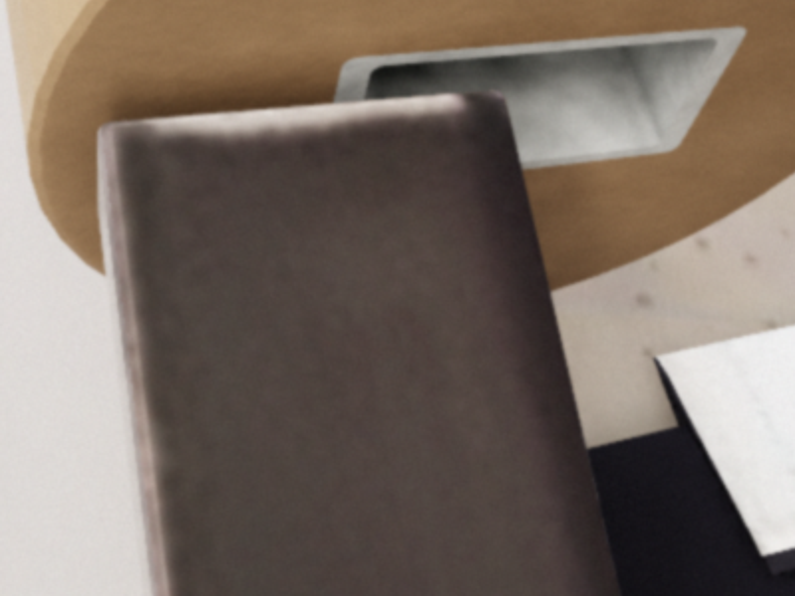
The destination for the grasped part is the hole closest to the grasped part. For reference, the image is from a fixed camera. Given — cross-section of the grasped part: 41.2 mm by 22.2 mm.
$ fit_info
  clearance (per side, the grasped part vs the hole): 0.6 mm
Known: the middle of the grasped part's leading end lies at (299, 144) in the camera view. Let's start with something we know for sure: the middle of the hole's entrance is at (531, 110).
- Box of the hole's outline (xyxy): [341, 37, 720, 183]
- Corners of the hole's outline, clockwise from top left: (372, 66), (720, 37), (658, 146), (341, 183)
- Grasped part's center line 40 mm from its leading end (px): (363, 514)
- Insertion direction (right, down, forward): [-0.32, -0.83, 0.46]
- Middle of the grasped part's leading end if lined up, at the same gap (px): (538, 130)
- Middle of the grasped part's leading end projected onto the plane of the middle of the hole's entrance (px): (294, 122)
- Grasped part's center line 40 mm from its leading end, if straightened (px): (387, 493)

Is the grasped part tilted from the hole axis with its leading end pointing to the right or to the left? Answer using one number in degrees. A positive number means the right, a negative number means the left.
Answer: 4.6

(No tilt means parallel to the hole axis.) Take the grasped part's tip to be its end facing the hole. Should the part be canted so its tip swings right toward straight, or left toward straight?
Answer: Left

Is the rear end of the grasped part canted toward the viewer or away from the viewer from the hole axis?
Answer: Away

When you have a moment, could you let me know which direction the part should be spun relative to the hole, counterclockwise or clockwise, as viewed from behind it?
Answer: Clockwise

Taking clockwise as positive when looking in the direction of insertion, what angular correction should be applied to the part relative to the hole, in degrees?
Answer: 1.6°

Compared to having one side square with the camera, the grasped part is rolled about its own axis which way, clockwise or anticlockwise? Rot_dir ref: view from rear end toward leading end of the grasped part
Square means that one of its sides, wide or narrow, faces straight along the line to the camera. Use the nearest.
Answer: Clockwise

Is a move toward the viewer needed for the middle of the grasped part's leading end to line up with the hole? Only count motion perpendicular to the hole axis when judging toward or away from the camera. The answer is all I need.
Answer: No

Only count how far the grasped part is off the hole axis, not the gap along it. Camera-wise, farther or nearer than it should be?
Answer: Nearer
